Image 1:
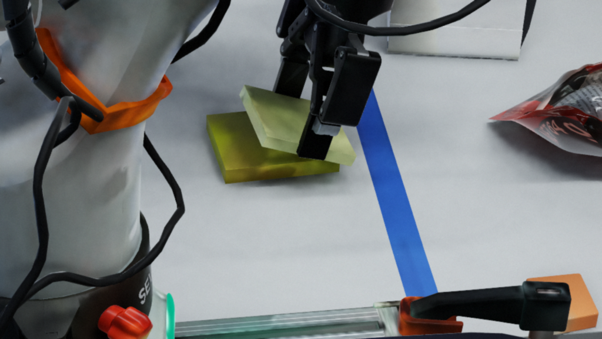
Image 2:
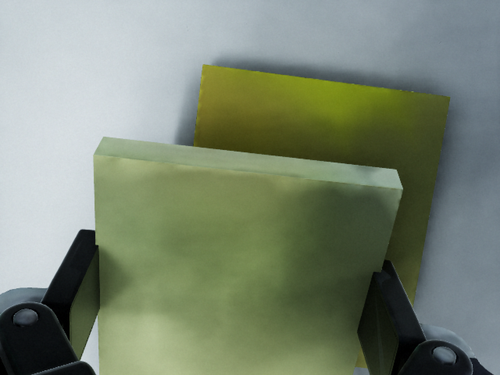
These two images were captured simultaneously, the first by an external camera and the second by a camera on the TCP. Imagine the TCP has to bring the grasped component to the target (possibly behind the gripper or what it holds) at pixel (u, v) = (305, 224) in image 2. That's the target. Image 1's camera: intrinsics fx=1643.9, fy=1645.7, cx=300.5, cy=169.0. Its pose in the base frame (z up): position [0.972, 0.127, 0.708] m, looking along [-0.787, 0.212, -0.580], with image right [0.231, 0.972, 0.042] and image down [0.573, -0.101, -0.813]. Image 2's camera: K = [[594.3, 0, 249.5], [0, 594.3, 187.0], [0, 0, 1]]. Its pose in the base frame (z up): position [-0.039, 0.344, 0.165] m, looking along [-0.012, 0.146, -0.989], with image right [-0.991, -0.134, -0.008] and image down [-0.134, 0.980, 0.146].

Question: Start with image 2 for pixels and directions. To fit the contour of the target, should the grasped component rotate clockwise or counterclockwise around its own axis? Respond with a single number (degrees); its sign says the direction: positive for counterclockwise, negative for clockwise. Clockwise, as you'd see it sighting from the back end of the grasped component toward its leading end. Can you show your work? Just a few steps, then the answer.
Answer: Across its leading end, its midline runs from (103, 255) to (368, 283)
Matched to the target, that would run from (103, 255) to (368, 283)
So it's rolled about 0°
So: 0

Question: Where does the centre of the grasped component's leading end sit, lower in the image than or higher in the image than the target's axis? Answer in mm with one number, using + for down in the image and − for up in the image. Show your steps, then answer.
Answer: Leading end at (237, 269), target at (305, 224)
Gap along the axis ≈ 16.9 mm
Pushed straight on, it lands at (239, 254)
Its miss has a component of 30.4 px down in the image
Scale that way ≈ 3.08 px/mm
Offset = 30.4 / 3.08 = 9.9 mm
So: +9.9

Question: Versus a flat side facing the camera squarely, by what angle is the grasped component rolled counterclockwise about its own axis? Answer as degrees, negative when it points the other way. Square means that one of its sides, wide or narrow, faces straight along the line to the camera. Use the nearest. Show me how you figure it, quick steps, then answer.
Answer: Across its leading end, its midline runs from (103, 255) to (368, 283)
Square to the camera, that would run from (103, 262) to (370, 276)
So it's rolled about 4° clockwise
So: -4

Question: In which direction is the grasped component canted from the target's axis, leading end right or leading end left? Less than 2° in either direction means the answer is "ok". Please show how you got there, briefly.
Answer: Leading end at (237, 269)
10 mm back along its center line: (236, 292)
If it were straight, that would be at (236, 279)
The difference has a component of 0.2 px left
At about 3.65 px/mm, that's 0.2 / 3.65 = 0.1 mm
Its back end leans asin(0.1 / 10) = 1° that way, so its leading end points right
So: ok

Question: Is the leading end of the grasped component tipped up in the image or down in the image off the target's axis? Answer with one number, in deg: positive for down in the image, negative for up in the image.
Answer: -21

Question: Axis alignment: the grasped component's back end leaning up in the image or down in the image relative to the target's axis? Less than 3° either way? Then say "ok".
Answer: down
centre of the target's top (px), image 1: (272, 135)
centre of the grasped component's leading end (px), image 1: (294, 130)
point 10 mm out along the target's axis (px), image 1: (272, 125)
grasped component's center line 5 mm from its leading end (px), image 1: (297, 124)
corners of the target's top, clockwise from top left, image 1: (205, 114), (316, 103), (340, 157), (225, 170)
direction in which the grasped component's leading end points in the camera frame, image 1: [-0.38, 0.82, 0.43]
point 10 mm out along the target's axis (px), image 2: (308, 231)
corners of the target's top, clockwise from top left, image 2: (201, 62), (452, 95), (402, 374), (168, 344)
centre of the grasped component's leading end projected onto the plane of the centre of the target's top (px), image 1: (293, 148)

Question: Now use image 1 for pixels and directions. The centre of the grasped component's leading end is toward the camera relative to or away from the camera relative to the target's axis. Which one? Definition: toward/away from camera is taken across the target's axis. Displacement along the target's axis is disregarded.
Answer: toward

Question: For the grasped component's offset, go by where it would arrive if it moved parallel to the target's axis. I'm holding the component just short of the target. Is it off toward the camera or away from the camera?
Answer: It's off toward the camera.
